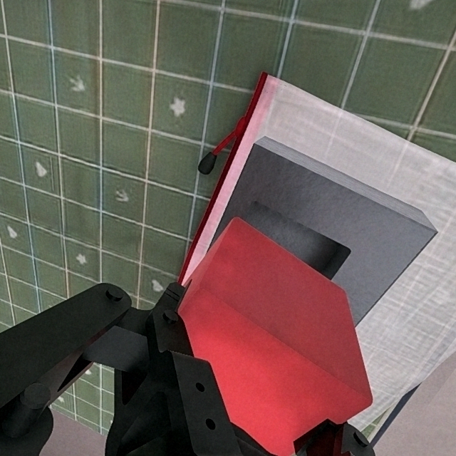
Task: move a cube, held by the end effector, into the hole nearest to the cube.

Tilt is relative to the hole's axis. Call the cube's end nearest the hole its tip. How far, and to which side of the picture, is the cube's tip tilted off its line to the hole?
5° to the left
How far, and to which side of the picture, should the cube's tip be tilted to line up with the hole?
5° to the right
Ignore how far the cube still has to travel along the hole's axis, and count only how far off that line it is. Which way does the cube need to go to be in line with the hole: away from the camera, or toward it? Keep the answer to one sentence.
It needs to go away from the camera.
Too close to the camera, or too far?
Too close.
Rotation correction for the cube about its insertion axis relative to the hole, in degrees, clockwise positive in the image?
-11
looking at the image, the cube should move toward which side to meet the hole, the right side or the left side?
the right side
